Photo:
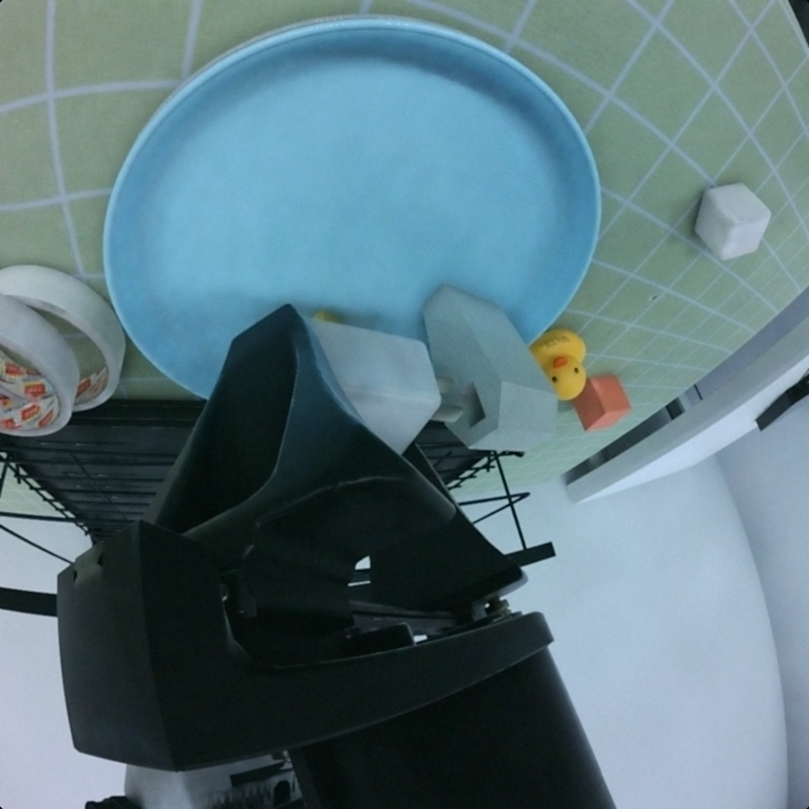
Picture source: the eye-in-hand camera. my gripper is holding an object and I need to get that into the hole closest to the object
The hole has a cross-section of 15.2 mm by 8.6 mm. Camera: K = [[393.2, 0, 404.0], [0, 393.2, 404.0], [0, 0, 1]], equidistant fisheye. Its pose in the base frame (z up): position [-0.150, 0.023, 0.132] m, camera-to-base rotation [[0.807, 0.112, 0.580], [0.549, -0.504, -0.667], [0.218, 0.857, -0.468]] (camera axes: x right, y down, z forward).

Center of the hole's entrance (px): [471, 404]
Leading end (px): [455, 400]
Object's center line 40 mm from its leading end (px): [345, 383]
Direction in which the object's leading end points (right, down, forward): [0.89, 0.13, 0.43]
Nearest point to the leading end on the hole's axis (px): [456, 402]
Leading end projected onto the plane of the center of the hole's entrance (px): [470, 403]
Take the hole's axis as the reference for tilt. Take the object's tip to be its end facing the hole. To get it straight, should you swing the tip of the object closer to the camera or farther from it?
farther
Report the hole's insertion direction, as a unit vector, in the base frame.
[1.00, 0.00, 0.00]
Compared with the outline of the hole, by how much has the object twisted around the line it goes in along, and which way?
Anticlockwise, 6°.
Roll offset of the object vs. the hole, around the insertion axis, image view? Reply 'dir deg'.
ccw 6
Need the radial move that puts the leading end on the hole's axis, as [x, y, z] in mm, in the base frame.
[0.0, 0.2, 0.8]
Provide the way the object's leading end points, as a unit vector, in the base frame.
[0.98, 0.14, 0.10]
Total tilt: 10 deg
